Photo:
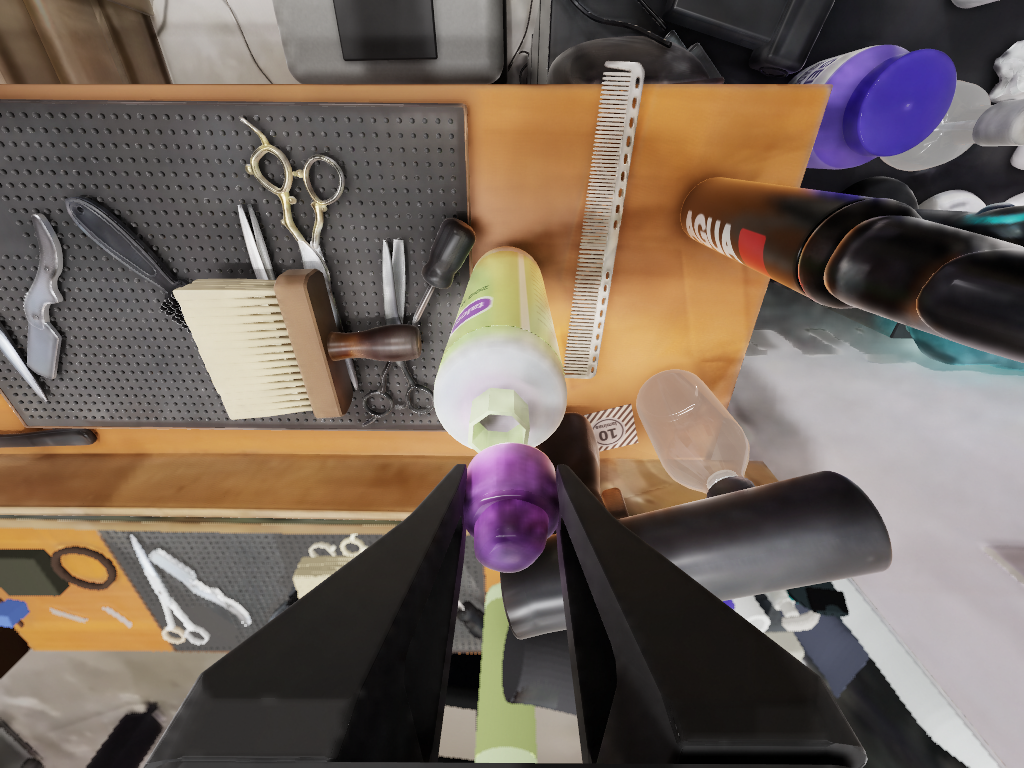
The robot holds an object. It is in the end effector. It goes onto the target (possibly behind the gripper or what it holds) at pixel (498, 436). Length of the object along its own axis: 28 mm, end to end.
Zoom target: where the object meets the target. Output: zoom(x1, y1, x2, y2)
zoom(370, 370, 620, 620)
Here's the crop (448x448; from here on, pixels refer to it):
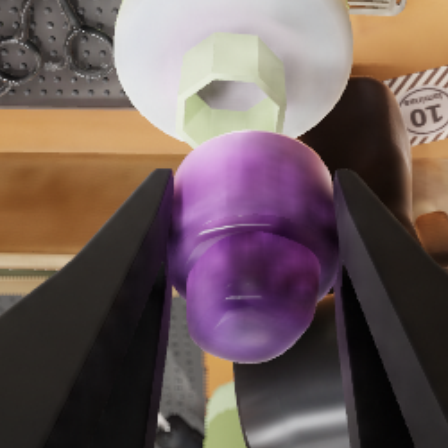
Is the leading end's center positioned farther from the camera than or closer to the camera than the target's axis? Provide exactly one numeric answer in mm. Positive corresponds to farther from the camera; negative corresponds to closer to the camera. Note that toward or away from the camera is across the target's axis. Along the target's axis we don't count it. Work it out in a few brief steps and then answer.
Leading end at (252, 186), target at (230, 119)
Gap along the axis ≈ 16.7 mm
Pushed straight on, it lands at (253, 126)
Its miss has a component of 6.3 px farther from the camera
Scale that way ≈ 4.12 px/mm
Offset = 6.3 / 4.12 = 1.5 mm
So: 1.5
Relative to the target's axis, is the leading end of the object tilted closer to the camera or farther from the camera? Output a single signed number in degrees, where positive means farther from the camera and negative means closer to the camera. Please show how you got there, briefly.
Leading end at (252, 186)
20 mm back along its center line: (253, 284)
If it were straight, that would be at (251, 279)
The difference has a component of 5.4 px farther from the camera
At about 4.57 px/mm, that's 5.4 / 4.57 = 1.2 mm
Its back end leans asin(1.2 / 20) = 3° that way, so its leading end points closer to the camera
So: -3
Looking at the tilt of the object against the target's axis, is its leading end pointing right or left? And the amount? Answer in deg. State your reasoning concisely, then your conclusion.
Leading end at (252, 186)
20 mm back along its center line: (253, 284)
If it were straight, that would be at (251, 279)
The difference has a component of 2.3 px right
At about 6.66 px/mm, that's 2.3 / 6.66 = 0.3 mm
Its back end leans asin(0.3 / 20) = 1° that way, so its leading end points left
So: left, 1°
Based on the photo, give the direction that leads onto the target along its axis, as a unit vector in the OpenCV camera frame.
[0.00, -0.50, 0.86]
